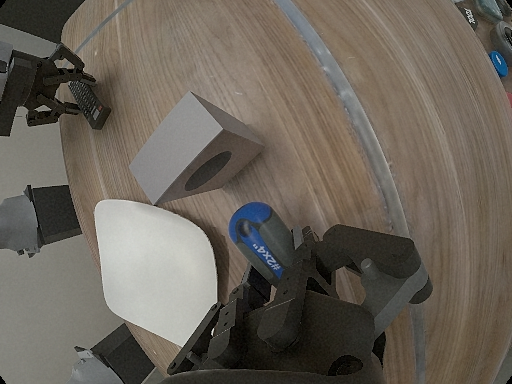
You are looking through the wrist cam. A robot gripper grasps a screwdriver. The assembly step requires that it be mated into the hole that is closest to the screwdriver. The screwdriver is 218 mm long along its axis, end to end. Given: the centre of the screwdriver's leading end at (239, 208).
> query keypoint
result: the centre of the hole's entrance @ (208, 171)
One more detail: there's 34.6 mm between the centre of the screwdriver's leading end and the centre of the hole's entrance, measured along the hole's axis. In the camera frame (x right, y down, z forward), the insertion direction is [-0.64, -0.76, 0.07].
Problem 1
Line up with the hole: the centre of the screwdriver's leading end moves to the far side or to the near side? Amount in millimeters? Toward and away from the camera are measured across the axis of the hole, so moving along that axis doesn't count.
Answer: Can't tell exactly from this view: probably between 5.0 mm to the near side and 7.0 mm to the far side. A closer look or another angle would help.

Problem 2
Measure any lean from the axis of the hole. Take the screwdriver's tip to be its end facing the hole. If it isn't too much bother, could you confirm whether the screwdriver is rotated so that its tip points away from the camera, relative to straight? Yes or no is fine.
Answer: Yes

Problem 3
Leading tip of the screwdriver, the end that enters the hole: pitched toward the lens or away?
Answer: Away
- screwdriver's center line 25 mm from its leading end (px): (261, 235)
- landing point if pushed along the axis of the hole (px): (209, 172)
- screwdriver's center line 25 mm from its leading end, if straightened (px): (261, 235)
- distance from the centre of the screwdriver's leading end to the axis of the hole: 2.8 mm
